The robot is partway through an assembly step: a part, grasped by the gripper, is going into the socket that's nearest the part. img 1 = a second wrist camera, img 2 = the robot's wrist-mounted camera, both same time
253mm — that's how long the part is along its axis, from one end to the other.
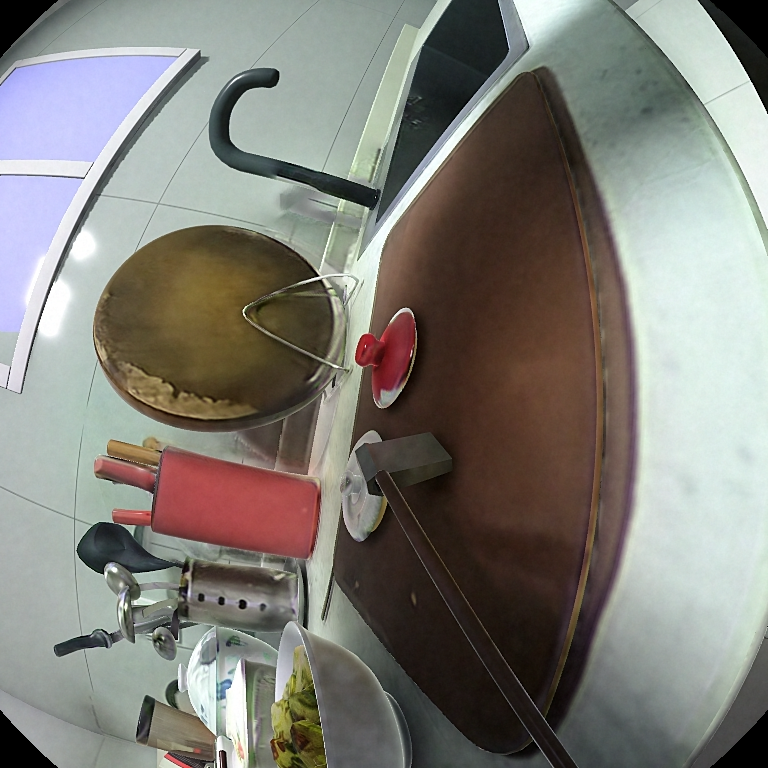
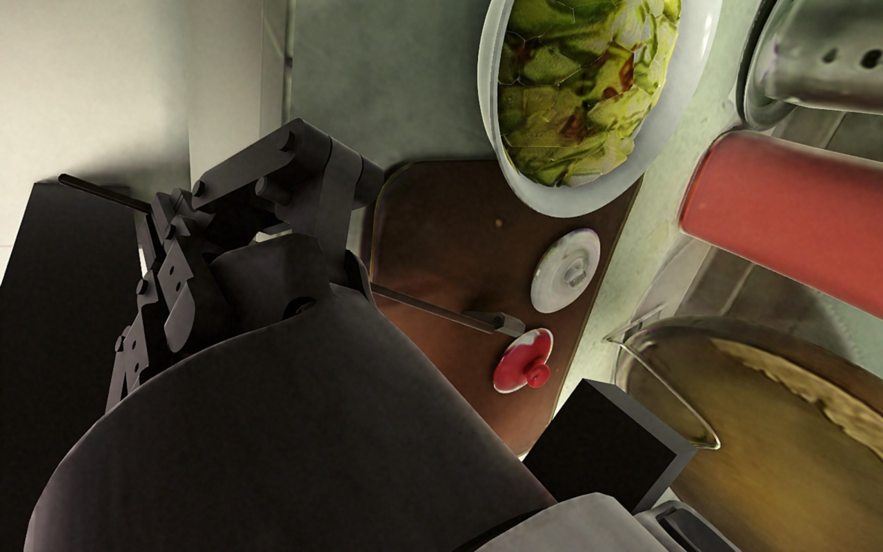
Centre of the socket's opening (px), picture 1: (380,485)
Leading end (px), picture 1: (380,473)
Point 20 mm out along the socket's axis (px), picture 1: (391,511)
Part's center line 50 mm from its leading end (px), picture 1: (423,549)
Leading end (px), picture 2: (493,330)
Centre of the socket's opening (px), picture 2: (497,320)
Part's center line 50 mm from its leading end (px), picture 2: (448,314)
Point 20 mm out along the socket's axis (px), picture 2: (482,314)
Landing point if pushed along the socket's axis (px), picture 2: (494,330)
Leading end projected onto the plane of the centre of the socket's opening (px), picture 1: (379,471)
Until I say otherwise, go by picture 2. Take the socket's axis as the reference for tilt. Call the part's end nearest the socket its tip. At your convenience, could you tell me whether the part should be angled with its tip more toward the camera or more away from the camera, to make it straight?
Away
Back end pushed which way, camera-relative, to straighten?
Toward the camera.
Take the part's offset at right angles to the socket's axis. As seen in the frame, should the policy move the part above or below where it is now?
Above
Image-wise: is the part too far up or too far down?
Too far down
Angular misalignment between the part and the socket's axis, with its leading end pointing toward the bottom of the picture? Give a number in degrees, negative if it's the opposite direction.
0
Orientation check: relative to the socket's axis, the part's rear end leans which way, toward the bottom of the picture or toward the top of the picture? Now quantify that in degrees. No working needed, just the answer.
0°
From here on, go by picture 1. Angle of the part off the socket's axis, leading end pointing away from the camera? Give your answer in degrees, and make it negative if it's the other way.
-1
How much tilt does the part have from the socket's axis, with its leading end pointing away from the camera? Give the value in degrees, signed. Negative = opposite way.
-1
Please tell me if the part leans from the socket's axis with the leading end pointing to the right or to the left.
Left
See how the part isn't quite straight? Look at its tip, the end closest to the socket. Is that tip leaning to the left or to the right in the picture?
Left
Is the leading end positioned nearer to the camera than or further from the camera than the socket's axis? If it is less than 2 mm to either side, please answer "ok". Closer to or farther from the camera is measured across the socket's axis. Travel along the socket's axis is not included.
Nearer
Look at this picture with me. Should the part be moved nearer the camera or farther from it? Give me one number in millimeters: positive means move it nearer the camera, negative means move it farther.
-7.4 mm
